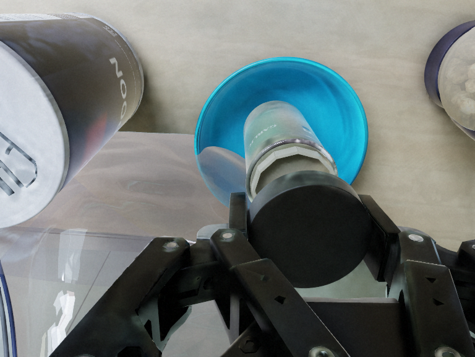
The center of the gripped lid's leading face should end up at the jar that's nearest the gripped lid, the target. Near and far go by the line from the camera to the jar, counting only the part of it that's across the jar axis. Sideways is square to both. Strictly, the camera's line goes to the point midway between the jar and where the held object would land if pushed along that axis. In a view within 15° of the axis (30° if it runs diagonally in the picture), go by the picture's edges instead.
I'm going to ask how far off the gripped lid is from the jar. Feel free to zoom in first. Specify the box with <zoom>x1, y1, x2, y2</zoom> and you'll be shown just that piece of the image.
<zoom>190, 110, 380, 300</zoom>
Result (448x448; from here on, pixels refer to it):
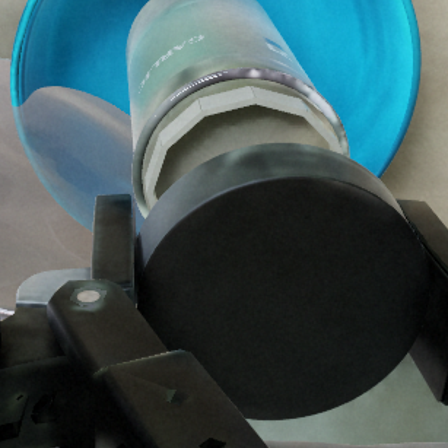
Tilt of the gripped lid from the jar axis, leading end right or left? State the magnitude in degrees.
0°
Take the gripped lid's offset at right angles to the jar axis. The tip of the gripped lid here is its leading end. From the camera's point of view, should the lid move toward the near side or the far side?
Toward the far side.
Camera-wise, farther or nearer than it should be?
Nearer
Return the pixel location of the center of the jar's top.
(247, 193)
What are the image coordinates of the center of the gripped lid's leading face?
(269, 268)
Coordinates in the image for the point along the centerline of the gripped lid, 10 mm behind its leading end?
(280, 299)
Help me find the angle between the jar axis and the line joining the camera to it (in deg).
29°
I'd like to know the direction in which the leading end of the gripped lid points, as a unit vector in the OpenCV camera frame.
[-0.01, -0.43, 0.90]
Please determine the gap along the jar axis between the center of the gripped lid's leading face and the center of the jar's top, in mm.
33.9 mm
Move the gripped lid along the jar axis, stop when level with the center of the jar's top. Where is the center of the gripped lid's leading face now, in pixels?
(241, 184)
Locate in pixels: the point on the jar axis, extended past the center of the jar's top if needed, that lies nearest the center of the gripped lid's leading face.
(276, 277)
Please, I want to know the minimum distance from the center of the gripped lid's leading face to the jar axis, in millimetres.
2.5 mm
